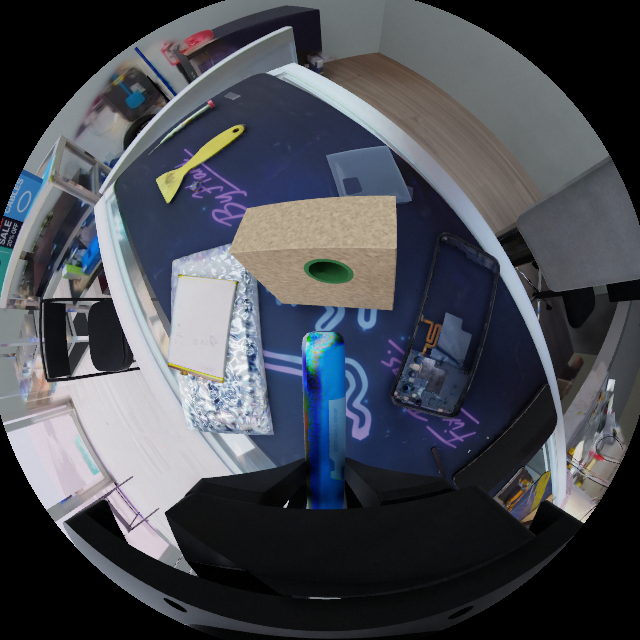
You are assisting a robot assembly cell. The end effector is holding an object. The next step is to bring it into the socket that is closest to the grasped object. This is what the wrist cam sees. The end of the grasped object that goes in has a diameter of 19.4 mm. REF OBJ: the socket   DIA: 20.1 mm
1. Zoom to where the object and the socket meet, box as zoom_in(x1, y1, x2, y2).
zoom_in(190, 210, 480, 500)
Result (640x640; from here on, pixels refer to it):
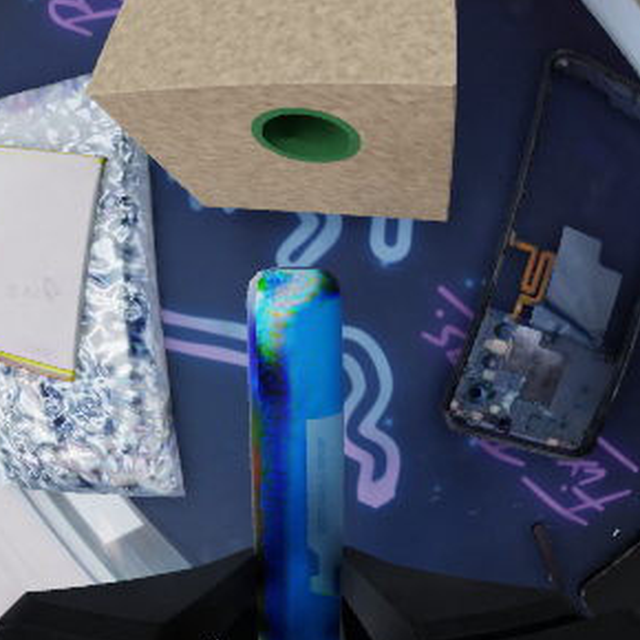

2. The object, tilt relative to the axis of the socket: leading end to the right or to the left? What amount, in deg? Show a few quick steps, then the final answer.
Leading end at (294, 267)
50 mm back along its center line: (296, 499)
If it were straight, that would be at (252, 510)
The difference has a component of 43.9 px to the right
At about 4.89 px/mm, that's 43.9 / 4.89 = 9.0 mm
Its tail end leans asin(9.0 / 50) = 10° that way, so its leading end points to the left
So: left, 10°

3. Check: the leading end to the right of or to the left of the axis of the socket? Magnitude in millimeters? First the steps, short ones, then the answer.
Leading end at (294, 267), socket at (305, 137)
Gap along the axis ≈ 29.8 mm
Pushed straight in, it lands at (315, 138)
Its miss has a component of 9.6 px to the right
Scale that way ≈ 4.47 px/mm
Offset = 9.6 / 4.47 = 2.1 mm
So: right, 2.1 mm

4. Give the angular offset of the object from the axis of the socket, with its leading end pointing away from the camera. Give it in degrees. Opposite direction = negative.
-11
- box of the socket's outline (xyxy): [261, 113, 350, 158]
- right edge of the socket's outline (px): (350, 145)
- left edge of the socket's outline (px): (261, 130)
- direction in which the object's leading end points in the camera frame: [-0.01, -1.00, 0.09]
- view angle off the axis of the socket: 62°
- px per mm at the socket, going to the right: 4.5
